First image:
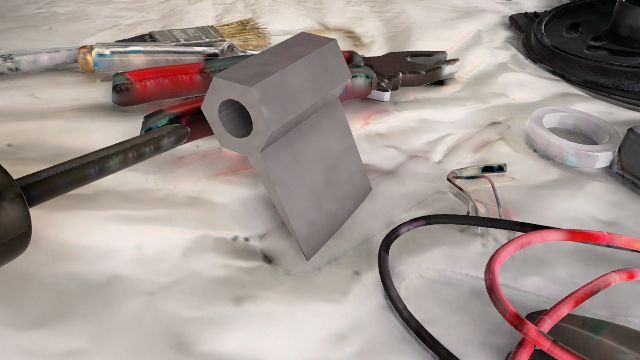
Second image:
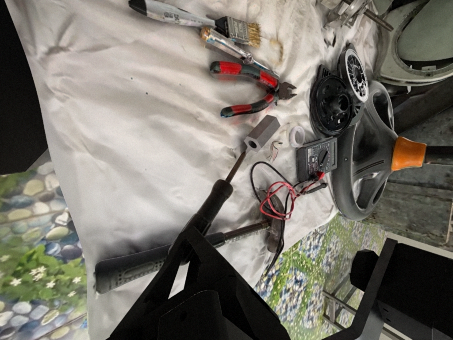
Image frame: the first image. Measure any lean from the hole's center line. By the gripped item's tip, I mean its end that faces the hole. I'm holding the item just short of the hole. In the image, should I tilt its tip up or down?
Up
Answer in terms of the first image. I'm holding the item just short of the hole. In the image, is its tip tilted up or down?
Down
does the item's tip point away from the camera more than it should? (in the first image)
yes
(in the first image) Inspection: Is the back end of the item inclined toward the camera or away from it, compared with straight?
The back end is inclined 9° toward the camera.
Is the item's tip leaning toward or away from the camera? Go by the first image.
It's leaning away from the camera.
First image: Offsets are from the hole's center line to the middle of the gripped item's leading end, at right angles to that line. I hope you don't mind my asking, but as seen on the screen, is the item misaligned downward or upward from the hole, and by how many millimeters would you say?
Upward, 3.8 mm
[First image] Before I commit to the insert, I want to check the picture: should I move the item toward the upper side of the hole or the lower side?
Move it toward the lower side in the picture.
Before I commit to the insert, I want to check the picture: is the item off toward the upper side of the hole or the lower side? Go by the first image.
It's off toward the upper side in the picture.
